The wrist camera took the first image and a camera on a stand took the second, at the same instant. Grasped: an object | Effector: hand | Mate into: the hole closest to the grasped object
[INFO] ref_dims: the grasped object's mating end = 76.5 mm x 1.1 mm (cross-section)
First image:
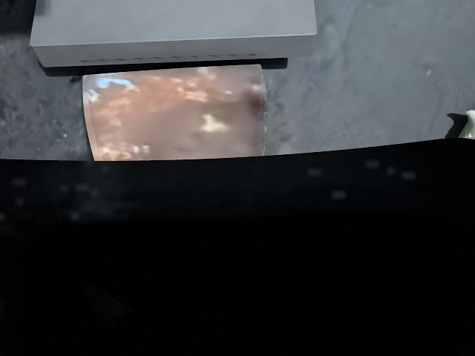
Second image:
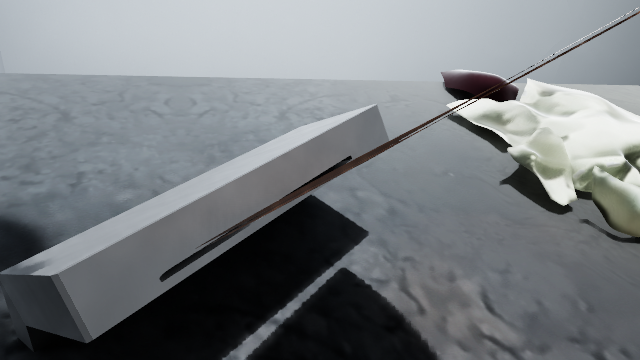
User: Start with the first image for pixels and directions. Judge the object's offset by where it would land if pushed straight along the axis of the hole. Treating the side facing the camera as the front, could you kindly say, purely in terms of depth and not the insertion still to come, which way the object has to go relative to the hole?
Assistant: Toward the back
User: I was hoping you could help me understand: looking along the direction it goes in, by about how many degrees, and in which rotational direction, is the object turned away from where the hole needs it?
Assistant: 5° clockwise
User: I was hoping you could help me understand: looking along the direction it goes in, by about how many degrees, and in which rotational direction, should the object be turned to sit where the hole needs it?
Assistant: 5° counterclockwise
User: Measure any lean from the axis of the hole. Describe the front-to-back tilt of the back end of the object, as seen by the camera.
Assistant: Leaning toward the camera
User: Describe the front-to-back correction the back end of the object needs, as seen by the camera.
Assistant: Leaning away from the camera
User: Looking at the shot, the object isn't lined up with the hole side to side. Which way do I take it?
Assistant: Left
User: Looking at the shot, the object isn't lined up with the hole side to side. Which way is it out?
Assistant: Right
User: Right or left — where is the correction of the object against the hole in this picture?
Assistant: Left
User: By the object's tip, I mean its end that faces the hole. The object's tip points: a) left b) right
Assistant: a
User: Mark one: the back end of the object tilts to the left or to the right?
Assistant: right
